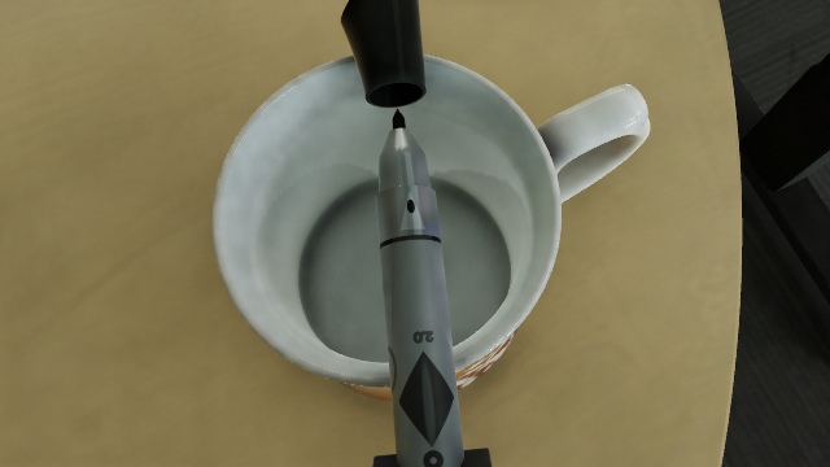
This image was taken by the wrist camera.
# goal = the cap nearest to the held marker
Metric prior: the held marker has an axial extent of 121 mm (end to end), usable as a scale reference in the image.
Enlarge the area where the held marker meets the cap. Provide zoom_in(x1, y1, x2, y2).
zoom_in(300, 30, 490, 220)
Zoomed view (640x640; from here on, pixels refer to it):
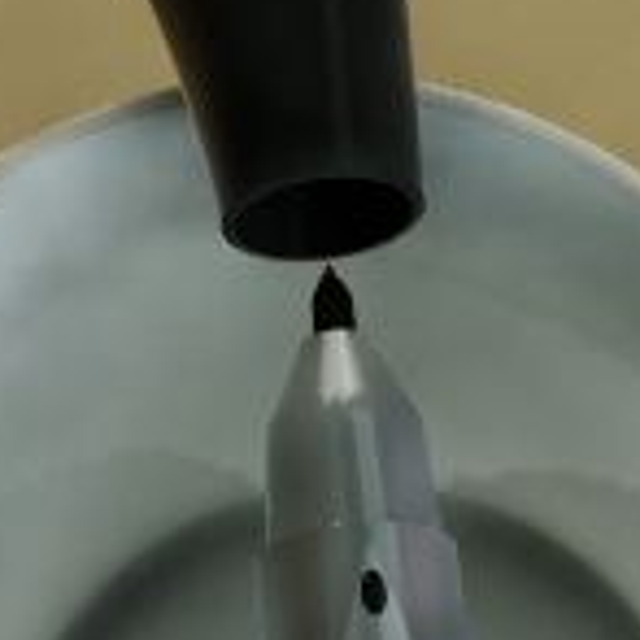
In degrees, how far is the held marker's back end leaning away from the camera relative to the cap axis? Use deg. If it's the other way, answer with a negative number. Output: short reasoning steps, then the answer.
Leading end at (328, 262)
30 mm back along its center line: (363, 633)
If it were straight, that would be at (370, 636)
The difference has a component of 2.9 px closer to the camera
At about 3.78 px/mm, that's 2.9 / 3.78 = 0.8 mm
Its back end leans asin(0.8 / 30) = 2° that way, so its leading end points farther from the camera
Answer: -2
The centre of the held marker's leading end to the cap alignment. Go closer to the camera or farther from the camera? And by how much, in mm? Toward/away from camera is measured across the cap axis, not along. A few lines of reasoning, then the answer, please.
Leading end at (328, 262), cap at (323, 218)
Gap along the axis ≈ 4.5 mm
Pushed straight in, it lands at (322, 209)
Its miss has a component of 9.2 px closer to the camera
Scale that way ≈ 5.71 px/mm
Offset = 9.2 / 5.71 = 1.6 mm
Answer: 1.6 mm farther
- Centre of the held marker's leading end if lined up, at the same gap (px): (329, 271)
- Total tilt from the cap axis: 2 deg
